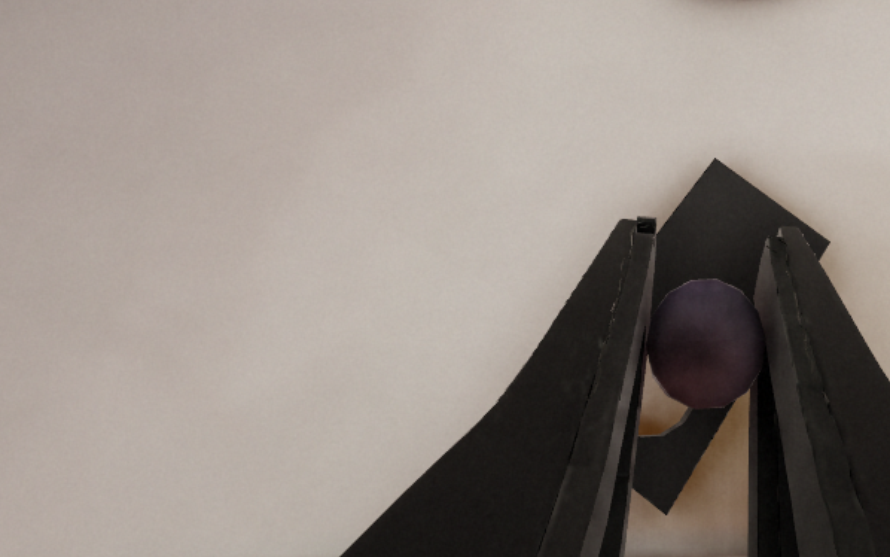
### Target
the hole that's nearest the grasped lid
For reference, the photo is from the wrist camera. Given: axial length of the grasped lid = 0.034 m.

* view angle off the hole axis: 6.8°
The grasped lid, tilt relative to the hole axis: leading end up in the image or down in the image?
up
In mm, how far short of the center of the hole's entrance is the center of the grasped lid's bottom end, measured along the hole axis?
Hard to tell when looking along the axis: probably 3 to 16 mm. A look from the side would settle it.
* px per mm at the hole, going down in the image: 6.2
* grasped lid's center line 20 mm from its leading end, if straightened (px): (721, 340)
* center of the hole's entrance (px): (651, 379)
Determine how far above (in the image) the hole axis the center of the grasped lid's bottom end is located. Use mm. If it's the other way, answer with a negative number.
4
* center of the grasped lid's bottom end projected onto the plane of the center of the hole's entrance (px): (688, 355)
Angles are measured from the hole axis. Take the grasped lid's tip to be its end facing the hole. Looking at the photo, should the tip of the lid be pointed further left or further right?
It should be pointed further left.
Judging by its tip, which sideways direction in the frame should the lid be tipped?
Left
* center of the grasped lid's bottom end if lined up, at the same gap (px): (656, 377)
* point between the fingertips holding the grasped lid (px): (707, 253)
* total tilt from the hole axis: 8.3°
